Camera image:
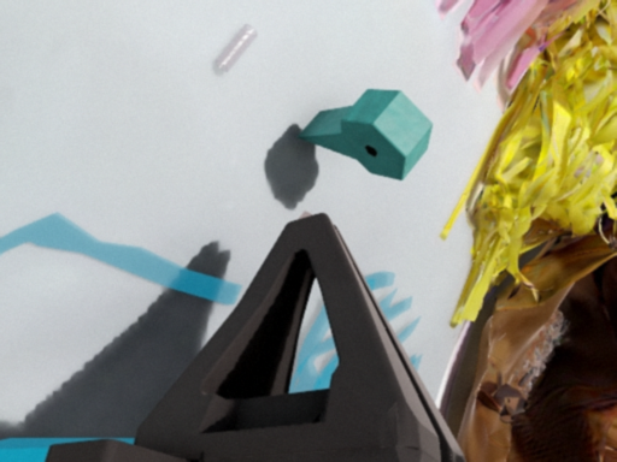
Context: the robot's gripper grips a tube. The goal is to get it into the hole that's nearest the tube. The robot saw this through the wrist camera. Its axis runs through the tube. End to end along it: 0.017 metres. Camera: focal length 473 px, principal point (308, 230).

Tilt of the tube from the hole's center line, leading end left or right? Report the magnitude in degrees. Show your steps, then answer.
Leading end at (308, 215)
10 mm back along its center line: (294, 239)
If it were straight, that would be at (290, 237)
The difference has a component of 4.6 px right
At about 3.05 px/mm, that's 4.6 / 3.05 = 1.5 mm
Its tail end leans asin(1.5 / 10) = 9° that way, so its leading end points left
Final answer: left, 9°
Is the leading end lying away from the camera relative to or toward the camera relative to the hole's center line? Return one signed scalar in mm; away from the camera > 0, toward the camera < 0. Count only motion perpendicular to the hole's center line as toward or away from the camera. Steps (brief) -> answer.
Leading end at (308, 215), hole at (371, 151)
Gap along the axis ≈ 33.0 mm
Pushed straight in, it lands at (366, 146)
Its miss has a component of 0.4 px toward the camera
Scale that way ≈ 1.33 px/mm
Offset = 0.4 / 1.33 = 0.3 mm
Final answer: -0.3
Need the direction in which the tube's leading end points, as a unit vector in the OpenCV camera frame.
[0.48, -0.82, 0.32]
